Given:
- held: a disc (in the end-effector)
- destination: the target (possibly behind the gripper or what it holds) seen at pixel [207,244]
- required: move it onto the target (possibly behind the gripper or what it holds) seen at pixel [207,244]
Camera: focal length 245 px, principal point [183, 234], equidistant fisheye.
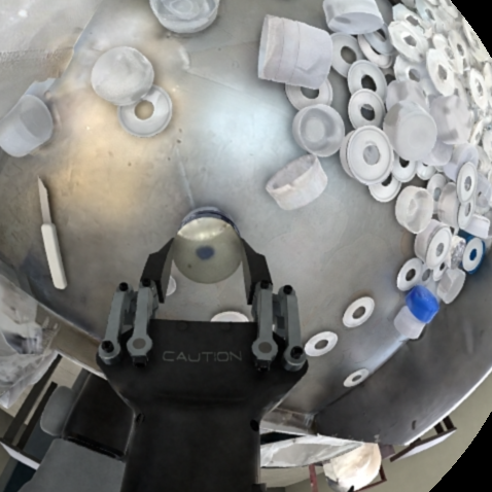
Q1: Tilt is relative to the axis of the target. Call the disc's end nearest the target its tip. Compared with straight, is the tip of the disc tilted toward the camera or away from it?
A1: The tip is tilted 4° away from the camera.

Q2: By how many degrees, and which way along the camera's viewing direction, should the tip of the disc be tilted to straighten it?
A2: 4° toward the camera

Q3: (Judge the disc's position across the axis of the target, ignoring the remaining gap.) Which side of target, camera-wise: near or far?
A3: Near.

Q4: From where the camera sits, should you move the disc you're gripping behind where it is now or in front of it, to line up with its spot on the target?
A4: Behind
